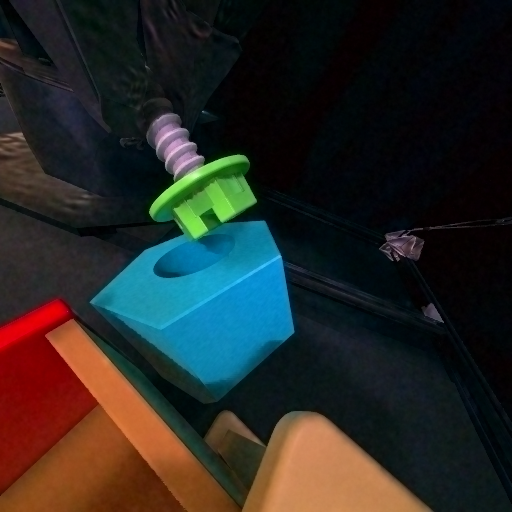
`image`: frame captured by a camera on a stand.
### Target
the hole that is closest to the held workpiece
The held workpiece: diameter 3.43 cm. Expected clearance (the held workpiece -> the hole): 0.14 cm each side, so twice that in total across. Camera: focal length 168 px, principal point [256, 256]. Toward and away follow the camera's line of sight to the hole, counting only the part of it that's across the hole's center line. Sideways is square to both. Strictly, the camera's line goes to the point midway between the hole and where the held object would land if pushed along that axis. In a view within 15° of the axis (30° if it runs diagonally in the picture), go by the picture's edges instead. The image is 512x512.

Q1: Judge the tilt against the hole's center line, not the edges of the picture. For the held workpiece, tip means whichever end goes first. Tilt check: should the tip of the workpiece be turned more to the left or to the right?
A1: left
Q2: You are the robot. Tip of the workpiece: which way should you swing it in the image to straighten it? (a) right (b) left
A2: b
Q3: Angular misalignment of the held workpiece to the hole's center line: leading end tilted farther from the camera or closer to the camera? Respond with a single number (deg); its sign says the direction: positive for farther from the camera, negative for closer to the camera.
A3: -18
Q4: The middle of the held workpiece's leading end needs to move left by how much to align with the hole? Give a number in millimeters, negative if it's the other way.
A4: 14
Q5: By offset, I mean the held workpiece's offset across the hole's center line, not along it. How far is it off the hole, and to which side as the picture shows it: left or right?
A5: 14 mm to the right
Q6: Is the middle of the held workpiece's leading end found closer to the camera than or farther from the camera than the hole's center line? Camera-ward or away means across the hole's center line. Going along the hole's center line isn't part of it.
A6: closer
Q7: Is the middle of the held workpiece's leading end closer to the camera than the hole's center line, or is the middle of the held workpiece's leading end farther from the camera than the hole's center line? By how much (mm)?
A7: closer, 19 mm
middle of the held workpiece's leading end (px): [223, 223]
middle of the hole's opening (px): [196, 251]
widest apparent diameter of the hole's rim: 87 px
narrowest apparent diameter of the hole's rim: 32 px
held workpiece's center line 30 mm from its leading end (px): [167, 135]
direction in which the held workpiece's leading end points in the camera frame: [0.51, 0.83, 0.24]
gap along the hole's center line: 14 mm
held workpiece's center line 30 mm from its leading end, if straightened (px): [186, 111]
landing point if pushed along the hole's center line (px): [234, 257]
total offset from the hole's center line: 24 mm
